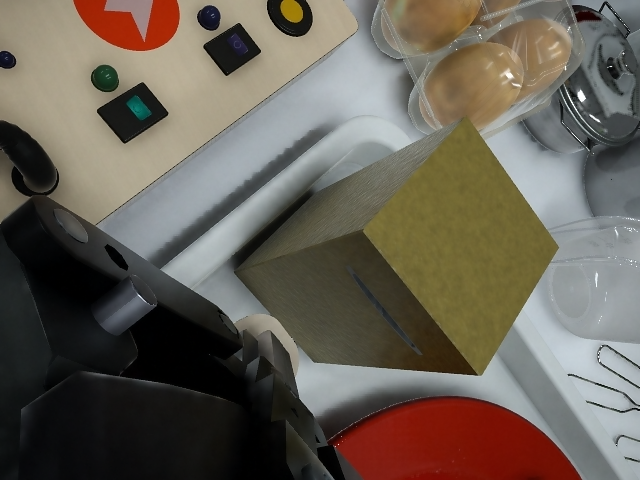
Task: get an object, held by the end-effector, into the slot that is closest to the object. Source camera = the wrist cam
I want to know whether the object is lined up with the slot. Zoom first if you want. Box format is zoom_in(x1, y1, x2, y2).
zoom_in(180, 160, 460, 440)
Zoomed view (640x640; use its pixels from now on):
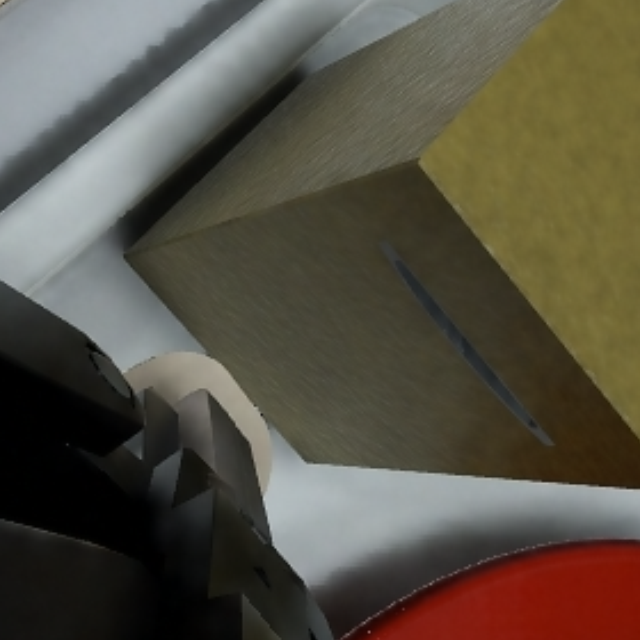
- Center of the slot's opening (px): (463, 346)
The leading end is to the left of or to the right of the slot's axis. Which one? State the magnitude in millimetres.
Left, 20.0 mm
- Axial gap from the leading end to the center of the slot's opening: 19.3 mm
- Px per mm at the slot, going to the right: 7.3
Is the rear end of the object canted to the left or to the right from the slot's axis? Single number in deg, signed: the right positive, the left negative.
-3
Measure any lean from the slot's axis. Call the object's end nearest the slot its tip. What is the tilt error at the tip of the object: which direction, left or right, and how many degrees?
Right, 3°
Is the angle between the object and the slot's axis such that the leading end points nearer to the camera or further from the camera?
Further
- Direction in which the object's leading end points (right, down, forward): [0.63, -0.57, 0.53]
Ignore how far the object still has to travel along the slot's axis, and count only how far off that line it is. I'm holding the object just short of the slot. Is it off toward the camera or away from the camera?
It's off away from the camera.
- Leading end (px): (242, 392)
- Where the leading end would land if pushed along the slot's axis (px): (320, 304)
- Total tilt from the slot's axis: 5°
